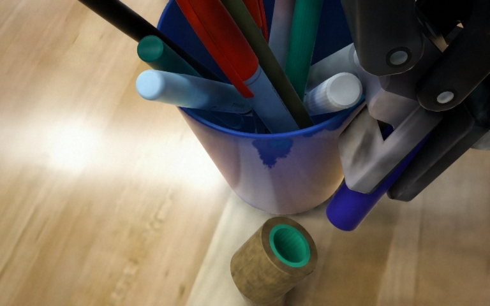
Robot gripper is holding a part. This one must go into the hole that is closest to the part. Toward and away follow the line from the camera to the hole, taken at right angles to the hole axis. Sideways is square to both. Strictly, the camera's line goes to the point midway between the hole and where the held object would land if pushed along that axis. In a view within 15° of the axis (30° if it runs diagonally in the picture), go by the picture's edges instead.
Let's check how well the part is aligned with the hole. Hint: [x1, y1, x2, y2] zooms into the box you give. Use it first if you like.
[230, 146, 390, 306]
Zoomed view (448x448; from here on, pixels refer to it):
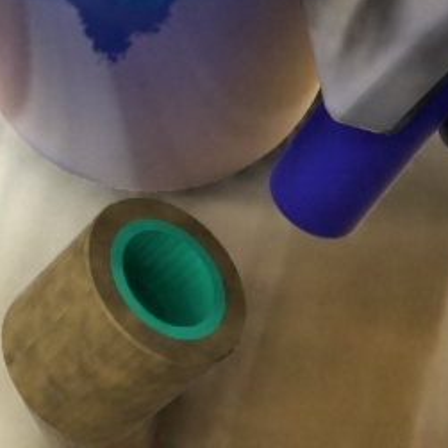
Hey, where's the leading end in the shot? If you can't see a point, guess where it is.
(311,200)
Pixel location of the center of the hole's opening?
(168,277)
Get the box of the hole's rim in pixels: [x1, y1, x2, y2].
[122, 230, 214, 326]
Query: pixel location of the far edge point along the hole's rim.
(196,253)
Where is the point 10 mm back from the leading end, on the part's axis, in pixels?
(352,147)
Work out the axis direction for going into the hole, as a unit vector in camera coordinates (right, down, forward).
[-0.48, 0.59, 0.65]
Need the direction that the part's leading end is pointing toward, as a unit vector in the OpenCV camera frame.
[-0.37, 0.70, 0.62]
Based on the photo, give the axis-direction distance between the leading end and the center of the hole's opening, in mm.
24.2 mm
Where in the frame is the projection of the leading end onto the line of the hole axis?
(275,181)
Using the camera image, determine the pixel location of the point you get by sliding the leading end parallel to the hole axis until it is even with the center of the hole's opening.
(202,294)
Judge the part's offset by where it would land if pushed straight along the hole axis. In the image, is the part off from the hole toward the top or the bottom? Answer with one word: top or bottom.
bottom
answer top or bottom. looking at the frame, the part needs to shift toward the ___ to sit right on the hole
top
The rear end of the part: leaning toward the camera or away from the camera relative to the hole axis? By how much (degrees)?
0°
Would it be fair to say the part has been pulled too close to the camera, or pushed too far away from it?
pushed
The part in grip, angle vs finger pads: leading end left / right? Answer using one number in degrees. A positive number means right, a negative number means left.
2
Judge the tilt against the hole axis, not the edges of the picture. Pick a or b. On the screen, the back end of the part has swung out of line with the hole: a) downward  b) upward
b
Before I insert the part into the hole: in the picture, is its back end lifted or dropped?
Lifted
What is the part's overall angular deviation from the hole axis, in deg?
9°
